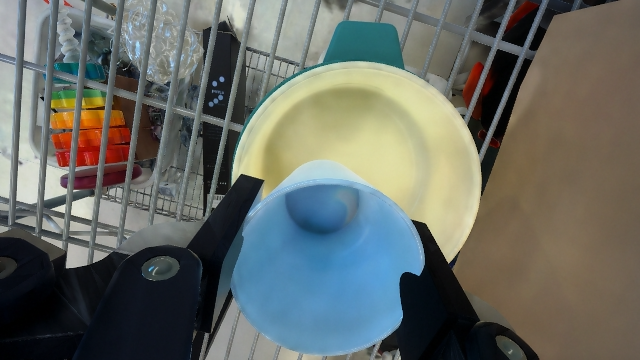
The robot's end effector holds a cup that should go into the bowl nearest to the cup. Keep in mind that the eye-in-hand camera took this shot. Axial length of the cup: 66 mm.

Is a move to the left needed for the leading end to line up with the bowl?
No
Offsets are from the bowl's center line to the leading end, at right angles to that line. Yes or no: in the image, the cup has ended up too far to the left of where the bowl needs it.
Yes
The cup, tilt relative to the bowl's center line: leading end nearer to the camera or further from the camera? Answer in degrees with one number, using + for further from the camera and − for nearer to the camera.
0
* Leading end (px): (322, 198)
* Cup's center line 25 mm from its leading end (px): (323, 216)
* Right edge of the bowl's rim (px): (477, 163)
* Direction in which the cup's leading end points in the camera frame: [-0.01, -0.22, 0.97]
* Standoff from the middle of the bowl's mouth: 2.1 mm
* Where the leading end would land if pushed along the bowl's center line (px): (322, 196)
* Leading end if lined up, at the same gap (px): (357, 197)
